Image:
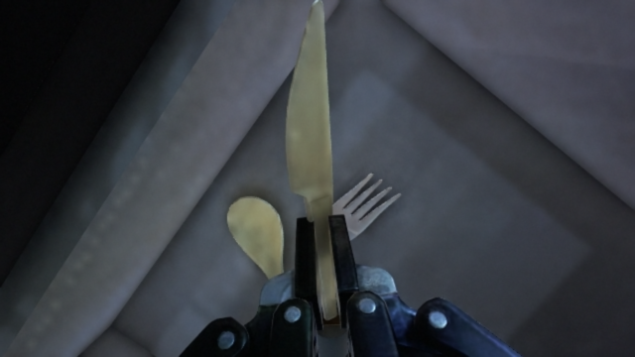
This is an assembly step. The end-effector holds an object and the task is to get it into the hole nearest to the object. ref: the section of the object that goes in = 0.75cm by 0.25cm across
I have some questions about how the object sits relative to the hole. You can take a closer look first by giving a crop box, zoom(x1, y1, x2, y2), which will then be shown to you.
zoom(290, 250, 390, 350)
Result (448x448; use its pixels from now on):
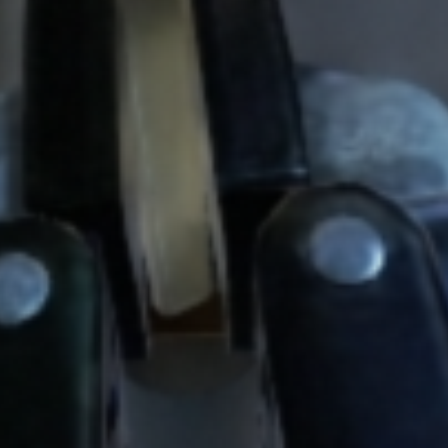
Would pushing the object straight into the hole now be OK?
Not yet. Roll the object 26° clockwise, as seen from its back end. Then push it straight in.
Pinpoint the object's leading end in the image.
(182, 301)
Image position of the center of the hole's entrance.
(182, 312)
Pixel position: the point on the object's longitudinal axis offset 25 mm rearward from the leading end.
(171, 179)
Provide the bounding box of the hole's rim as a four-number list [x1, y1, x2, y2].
[138, 289, 227, 335]
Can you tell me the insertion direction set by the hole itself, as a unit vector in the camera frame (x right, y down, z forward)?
[0.05, 0.82, 0.58]
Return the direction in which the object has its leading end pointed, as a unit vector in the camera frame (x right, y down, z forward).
[0.07, 0.81, 0.59]
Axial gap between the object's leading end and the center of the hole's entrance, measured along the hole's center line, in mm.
2.1 mm
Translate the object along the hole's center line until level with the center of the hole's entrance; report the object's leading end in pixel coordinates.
(183, 311)
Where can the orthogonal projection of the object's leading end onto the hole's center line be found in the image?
(181, 302)
